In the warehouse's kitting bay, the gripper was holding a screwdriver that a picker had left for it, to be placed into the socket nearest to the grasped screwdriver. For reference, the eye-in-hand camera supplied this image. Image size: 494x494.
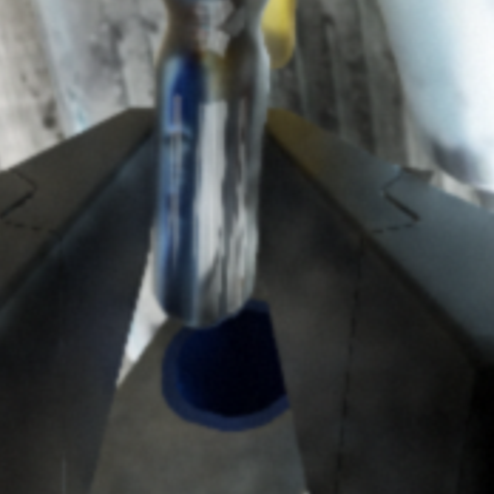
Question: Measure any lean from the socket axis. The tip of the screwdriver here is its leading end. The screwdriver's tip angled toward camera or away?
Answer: away

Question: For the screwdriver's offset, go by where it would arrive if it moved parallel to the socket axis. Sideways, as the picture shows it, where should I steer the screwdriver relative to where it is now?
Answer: Further right

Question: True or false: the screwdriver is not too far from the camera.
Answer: True

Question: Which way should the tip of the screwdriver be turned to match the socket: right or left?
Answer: Right

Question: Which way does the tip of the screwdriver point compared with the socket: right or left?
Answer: Left
